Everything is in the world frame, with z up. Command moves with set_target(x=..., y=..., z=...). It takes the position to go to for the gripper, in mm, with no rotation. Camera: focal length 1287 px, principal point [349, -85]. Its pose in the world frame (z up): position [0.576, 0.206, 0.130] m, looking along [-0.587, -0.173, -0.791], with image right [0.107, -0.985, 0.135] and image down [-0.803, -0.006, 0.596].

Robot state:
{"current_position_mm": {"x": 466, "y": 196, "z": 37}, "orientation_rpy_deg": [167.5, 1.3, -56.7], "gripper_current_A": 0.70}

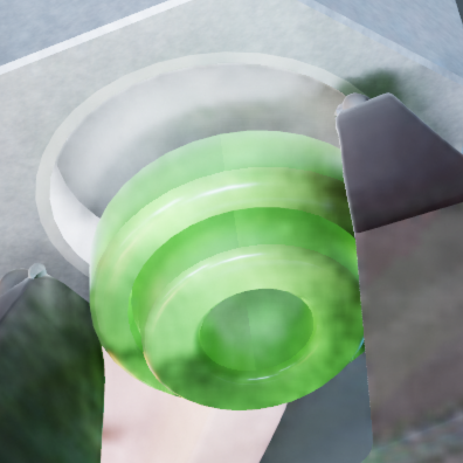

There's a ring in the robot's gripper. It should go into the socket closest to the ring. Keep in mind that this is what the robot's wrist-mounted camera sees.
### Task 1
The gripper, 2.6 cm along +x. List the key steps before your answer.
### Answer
Now at {"x": 466, "y": 196, "z": 37}
Move by {"x": 26, "y": 0, "z": 0}
x: 466 + 26 = 492
y: 196 + 0 = 196
z: 37 + 0 = 37
Answer: set_target(x=492, y=196, z=37)
